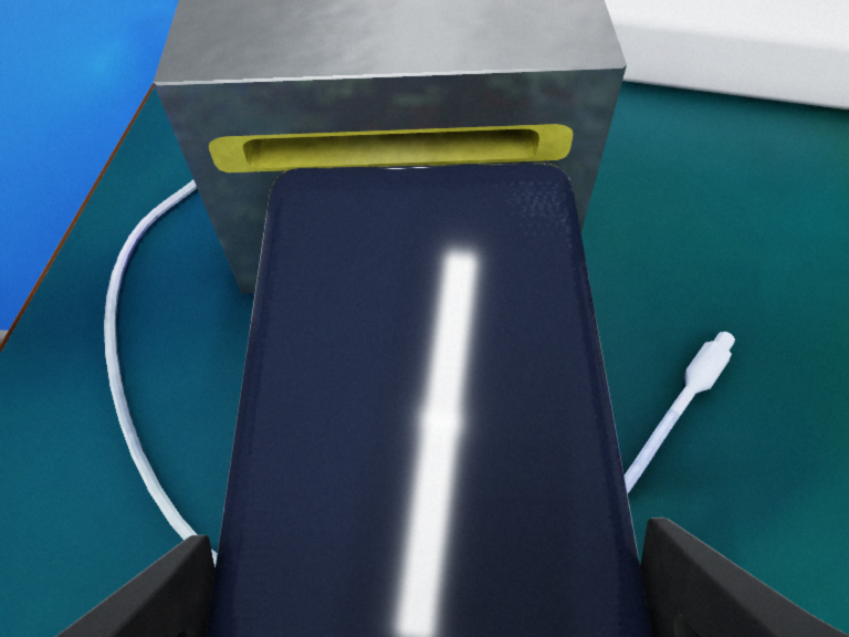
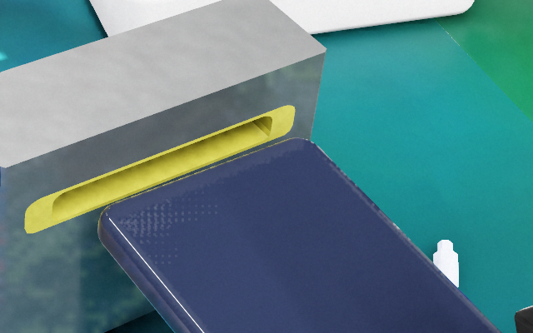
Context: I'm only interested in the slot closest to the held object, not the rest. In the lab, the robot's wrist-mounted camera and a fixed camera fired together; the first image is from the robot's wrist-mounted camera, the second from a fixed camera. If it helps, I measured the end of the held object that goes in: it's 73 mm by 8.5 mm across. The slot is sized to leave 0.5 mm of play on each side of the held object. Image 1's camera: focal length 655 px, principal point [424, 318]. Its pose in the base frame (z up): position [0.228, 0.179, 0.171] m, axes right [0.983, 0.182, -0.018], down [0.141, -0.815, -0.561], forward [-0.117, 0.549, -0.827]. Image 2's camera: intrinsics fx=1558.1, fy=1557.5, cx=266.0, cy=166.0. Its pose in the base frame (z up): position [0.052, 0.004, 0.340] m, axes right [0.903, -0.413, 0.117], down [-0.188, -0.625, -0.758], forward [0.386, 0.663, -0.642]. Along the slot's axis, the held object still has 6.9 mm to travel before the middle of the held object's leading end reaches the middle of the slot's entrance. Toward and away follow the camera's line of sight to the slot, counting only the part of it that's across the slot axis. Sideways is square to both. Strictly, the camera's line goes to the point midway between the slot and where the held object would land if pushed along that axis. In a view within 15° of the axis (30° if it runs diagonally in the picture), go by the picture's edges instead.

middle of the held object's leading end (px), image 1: [420, 173]
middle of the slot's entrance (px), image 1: [391, 148]
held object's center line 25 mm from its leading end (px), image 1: [422, 254]
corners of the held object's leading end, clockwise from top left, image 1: [282, 164], [559, 158], [553, 182], [288, 187]
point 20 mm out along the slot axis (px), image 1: [392, 207]
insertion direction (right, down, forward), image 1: [-0.04, -0.83, 0.56]
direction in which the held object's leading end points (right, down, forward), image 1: [-0.01, -0.85, 0.52]
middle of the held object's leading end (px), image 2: [200, 177]
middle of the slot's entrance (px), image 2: [166, 165]
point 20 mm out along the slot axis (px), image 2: [208, 207]
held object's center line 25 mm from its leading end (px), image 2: [251, 234]
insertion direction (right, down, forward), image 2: [-0.60, -0.57, 0.56]
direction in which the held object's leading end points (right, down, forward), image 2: [-0.58, -0.61, 0.54]
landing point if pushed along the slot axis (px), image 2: [186, 163]
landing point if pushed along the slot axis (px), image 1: [419, 154]
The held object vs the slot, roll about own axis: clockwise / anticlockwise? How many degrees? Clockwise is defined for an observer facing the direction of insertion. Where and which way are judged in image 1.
0°
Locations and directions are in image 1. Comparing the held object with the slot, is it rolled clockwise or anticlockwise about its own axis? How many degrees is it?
0°
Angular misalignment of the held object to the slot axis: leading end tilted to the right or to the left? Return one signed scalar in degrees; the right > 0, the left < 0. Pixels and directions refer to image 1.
+1
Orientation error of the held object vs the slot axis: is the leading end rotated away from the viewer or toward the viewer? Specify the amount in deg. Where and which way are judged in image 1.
3° toward
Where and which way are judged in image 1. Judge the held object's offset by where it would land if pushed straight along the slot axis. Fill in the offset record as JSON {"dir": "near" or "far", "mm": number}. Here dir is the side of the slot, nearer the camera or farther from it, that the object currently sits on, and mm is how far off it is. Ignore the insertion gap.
{"dir": "far", "mm": 2}
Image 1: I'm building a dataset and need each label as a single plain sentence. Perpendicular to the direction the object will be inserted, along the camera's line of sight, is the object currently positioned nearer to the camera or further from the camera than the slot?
It is positioned further from the camera.
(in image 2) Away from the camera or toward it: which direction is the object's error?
Away from the camera.
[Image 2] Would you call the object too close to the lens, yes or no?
No
